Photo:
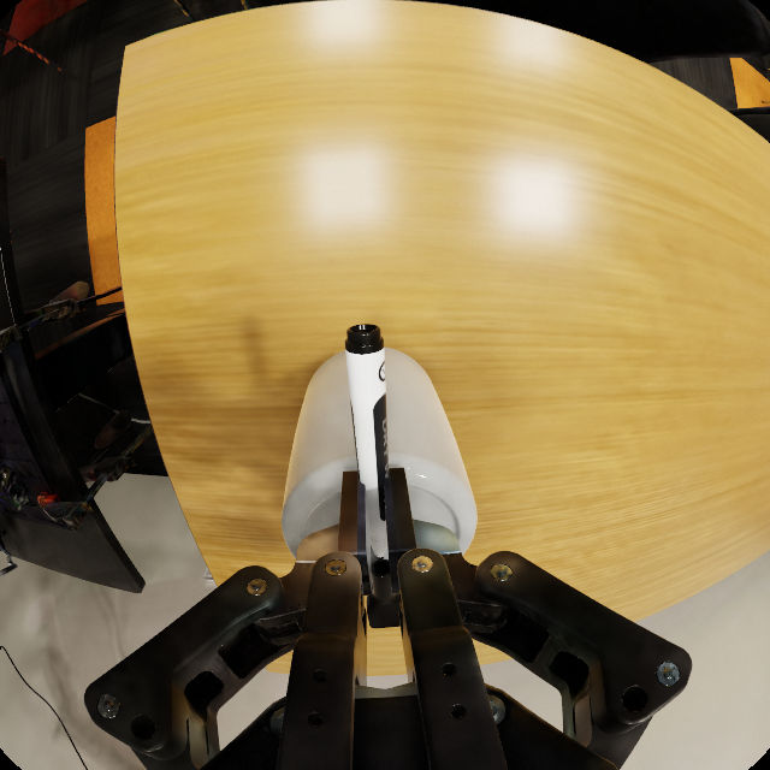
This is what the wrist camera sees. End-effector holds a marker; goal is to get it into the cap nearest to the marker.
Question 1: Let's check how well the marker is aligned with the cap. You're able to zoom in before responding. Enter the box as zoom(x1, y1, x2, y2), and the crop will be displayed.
zoom(320, 490, 450, 620)
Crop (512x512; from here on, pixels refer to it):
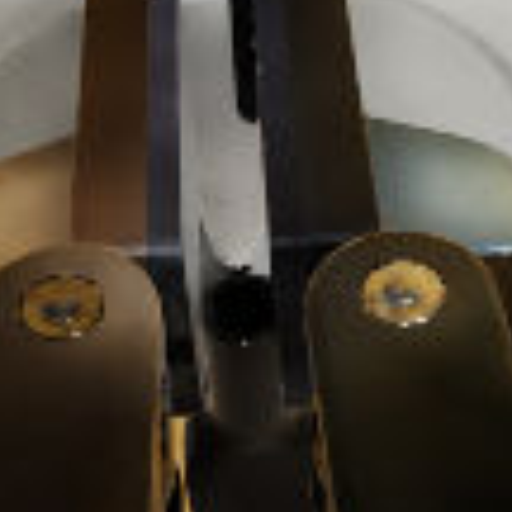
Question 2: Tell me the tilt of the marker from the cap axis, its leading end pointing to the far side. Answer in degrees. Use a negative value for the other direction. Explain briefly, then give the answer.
Leading end at [238, 277]
30 mm back along its center line: [222, 79]
If it were straight, that would be at [218, 70]
The difference has a component of 9.7 px to the near side
At about 7.43 px/mm, that's 9.7 / 7.43 = 1.3 mm
Its back end leans asin(1.3 / 30) = 2° that way, so its leading end points to the far side
=> 2
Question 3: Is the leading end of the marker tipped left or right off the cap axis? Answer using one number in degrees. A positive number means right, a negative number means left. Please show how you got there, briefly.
Leading end at [238, 277]
30 mm back along its center line: [222, 79]
If it were straight, that would be at [218, 70]
The difference has a component of 3.1 px right
At about 11.16 px/mm, that's 3.1 / 11.16 = 0.3 mm
Its back end leans asin(0.3 / 30) = 1° that way, so its leading end points left
=> -1
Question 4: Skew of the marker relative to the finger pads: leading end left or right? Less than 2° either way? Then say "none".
none
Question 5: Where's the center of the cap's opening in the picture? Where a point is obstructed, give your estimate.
[245, 307]
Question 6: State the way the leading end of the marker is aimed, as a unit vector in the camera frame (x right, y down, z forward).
[0.04, 0.90, 0.44]
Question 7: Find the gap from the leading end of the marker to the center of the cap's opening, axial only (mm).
2.8
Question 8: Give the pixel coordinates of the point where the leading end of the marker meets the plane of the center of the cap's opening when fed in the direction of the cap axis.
[240, 293]
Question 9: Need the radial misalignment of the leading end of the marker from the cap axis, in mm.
2.0
